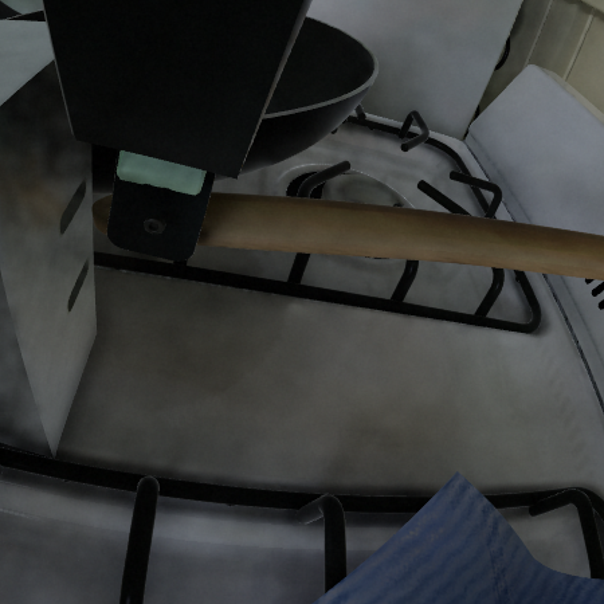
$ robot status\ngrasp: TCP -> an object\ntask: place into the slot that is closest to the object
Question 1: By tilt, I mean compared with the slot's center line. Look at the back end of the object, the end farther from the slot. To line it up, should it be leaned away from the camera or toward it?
Away
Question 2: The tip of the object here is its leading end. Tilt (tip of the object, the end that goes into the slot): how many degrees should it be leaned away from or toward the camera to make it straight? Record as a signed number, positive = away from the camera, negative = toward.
-7°
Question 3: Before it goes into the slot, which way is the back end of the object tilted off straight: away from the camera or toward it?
The back end is tilted 7° toward the camera.
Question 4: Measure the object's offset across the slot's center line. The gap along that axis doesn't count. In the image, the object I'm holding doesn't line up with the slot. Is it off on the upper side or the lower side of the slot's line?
lower
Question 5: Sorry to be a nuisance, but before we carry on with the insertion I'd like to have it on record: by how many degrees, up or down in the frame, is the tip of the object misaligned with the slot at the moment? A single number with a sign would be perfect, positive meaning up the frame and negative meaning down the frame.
-8°
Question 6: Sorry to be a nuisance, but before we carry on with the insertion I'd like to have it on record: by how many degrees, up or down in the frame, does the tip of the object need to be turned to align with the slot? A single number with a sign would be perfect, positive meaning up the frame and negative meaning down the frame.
+8°
